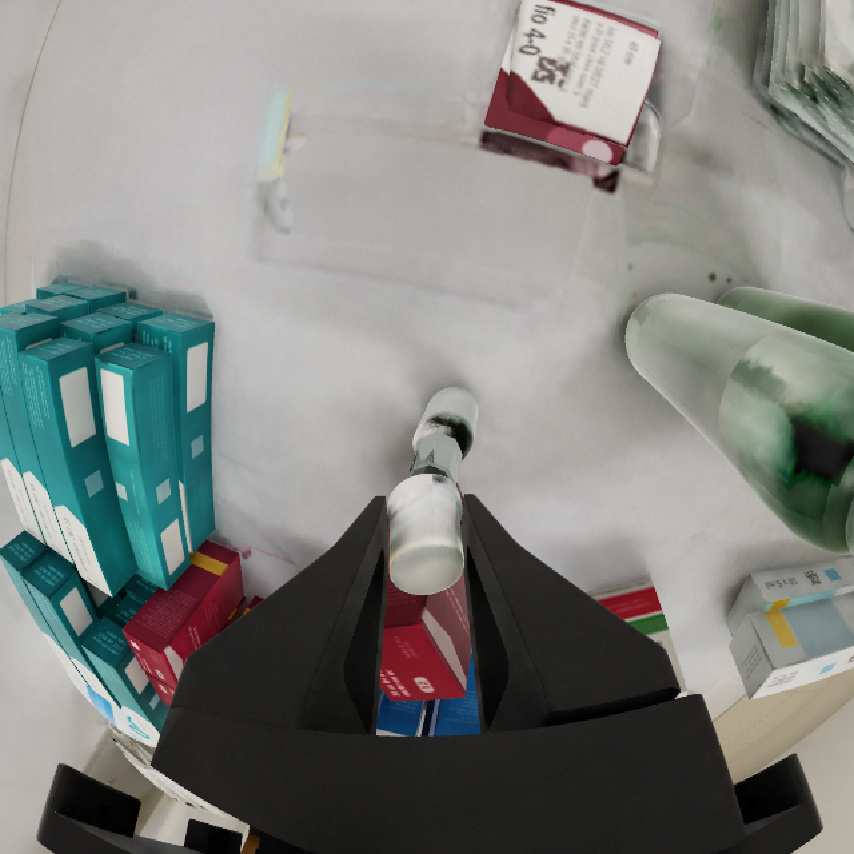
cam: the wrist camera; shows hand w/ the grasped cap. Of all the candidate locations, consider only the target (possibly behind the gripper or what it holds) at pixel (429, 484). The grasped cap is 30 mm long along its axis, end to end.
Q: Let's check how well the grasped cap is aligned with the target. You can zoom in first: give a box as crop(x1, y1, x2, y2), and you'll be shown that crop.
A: crop(340, 380, 540, 580)
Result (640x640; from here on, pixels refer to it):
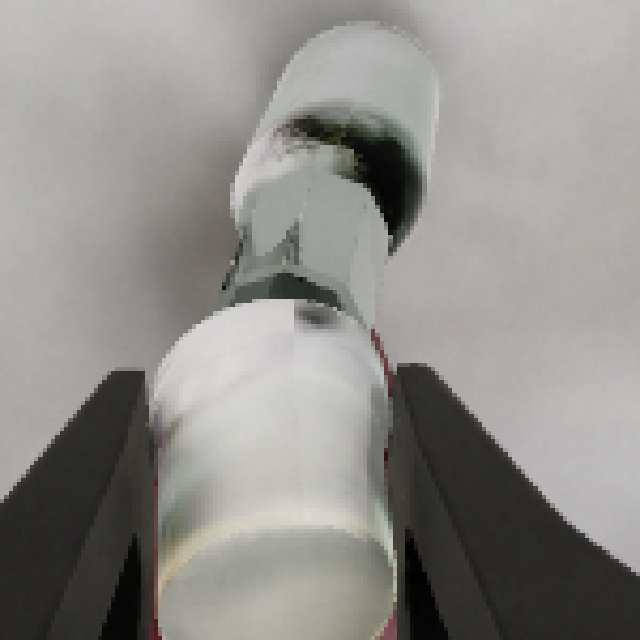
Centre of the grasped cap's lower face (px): (266, 391)
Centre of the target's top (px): (286, 332)
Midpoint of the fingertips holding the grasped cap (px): (270, 419)
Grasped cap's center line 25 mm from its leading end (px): (274, 571)
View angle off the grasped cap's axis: 34°
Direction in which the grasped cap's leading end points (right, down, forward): [-0.03, -0.40, 0.92]
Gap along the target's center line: 16.8 mm
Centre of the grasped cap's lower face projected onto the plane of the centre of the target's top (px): (294, 303)
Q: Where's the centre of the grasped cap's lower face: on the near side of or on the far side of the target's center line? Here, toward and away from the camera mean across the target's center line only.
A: Near side
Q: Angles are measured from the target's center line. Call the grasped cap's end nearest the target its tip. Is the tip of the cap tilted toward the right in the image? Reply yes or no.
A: no
